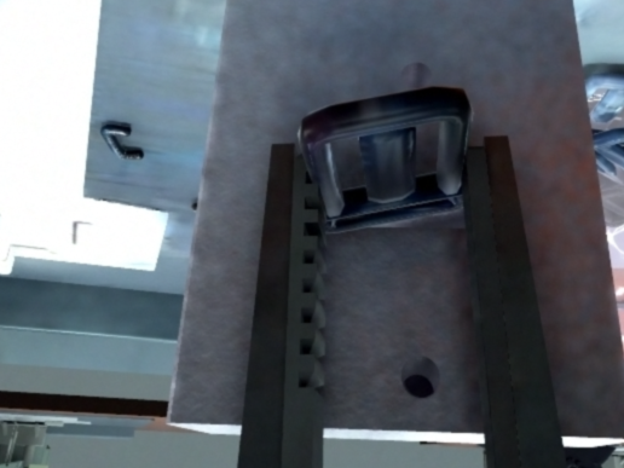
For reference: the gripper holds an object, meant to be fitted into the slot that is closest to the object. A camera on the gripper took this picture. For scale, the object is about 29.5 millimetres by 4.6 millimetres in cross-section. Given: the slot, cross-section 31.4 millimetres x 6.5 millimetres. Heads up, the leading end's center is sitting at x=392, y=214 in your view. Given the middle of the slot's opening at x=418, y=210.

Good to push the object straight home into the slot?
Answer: Not yet. Twist the object 12° clockwise, as seen from its tail end. Shift the object 4.8 mm to the right and 2.0 mm further from the camera. Then push it straight in.

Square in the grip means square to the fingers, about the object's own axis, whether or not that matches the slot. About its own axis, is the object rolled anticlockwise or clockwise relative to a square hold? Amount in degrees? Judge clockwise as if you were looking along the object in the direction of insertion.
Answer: Anticlockwise, 9°

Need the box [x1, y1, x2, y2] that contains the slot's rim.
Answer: [334, 193, 502, 228]

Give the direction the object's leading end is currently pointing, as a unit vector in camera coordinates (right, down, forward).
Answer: [0.08, 0.50, 0.86]

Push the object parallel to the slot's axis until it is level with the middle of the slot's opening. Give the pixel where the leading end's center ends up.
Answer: x=392, y=220

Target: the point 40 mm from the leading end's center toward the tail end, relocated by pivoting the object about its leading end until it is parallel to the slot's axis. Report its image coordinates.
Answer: x=389, y=120
